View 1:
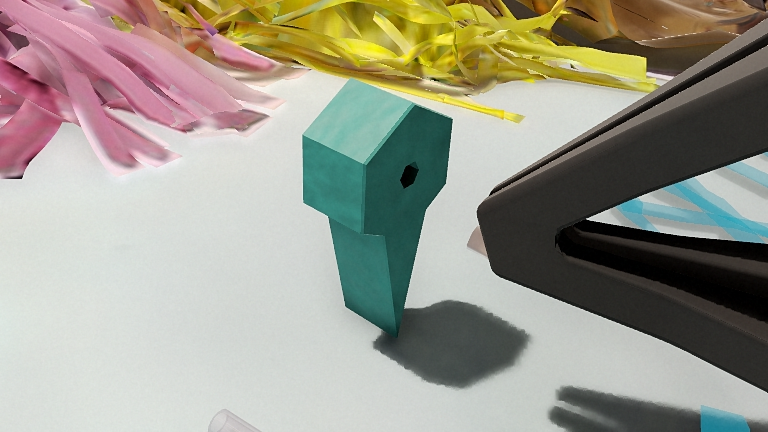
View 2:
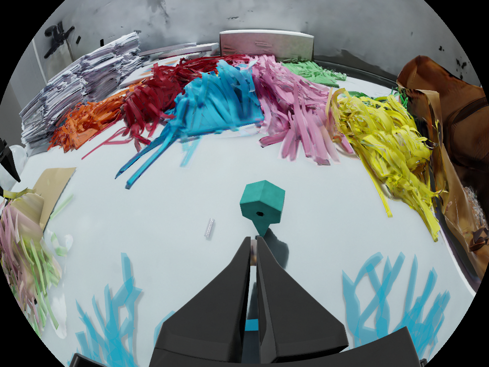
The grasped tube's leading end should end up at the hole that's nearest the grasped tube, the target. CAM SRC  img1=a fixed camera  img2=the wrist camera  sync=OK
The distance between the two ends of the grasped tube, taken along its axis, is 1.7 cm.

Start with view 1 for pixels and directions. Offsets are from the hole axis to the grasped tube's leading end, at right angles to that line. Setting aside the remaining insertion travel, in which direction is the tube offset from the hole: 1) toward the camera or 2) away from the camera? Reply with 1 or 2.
2
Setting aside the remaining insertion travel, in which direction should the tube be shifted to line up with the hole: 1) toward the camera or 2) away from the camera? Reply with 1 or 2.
1
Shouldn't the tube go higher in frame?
Yes
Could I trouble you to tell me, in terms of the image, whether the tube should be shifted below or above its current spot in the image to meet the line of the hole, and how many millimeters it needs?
Above, 6 mm
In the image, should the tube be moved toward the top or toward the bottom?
Top
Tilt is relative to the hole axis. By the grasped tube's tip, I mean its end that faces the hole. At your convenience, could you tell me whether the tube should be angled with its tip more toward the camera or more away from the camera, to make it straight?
Away
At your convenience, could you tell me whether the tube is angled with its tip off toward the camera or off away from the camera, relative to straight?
Toward
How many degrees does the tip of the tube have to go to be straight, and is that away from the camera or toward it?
17.0°, away from the camera
